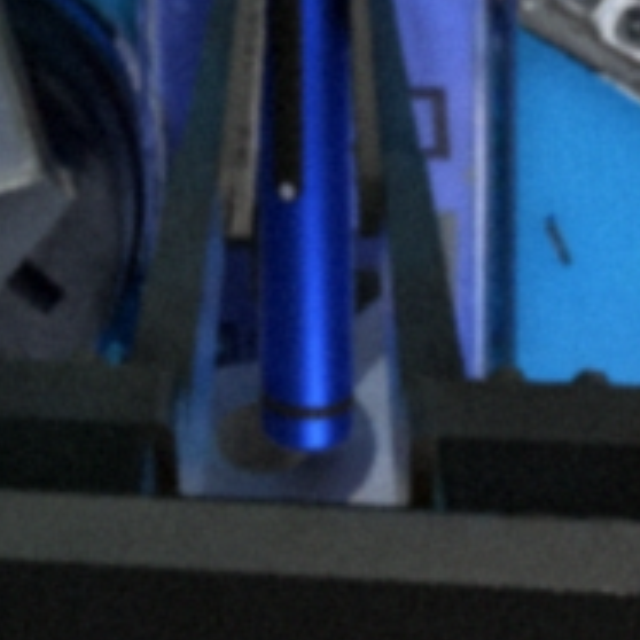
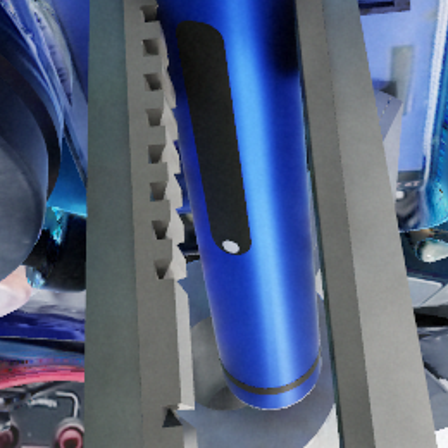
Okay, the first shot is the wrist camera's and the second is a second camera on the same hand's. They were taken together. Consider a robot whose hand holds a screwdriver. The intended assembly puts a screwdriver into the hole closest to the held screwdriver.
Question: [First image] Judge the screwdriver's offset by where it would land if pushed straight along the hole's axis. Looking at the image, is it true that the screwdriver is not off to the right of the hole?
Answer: No
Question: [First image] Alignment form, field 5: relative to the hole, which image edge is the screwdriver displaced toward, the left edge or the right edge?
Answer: Right edge
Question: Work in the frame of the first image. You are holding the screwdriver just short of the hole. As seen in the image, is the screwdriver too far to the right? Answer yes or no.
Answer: Yes
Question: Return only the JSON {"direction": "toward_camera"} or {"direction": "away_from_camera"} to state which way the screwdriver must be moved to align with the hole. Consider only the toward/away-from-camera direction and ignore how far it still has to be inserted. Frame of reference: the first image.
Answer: {"direction": "away_from_camera"}
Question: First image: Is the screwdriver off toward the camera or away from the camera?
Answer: toward the camera
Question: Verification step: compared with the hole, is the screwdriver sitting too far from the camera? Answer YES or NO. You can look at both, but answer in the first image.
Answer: NO
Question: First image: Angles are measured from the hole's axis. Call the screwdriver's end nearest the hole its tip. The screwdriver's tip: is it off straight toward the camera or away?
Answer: Toward, by 12.7°.
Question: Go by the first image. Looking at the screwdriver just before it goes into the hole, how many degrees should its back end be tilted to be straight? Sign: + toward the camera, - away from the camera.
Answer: +12.7°
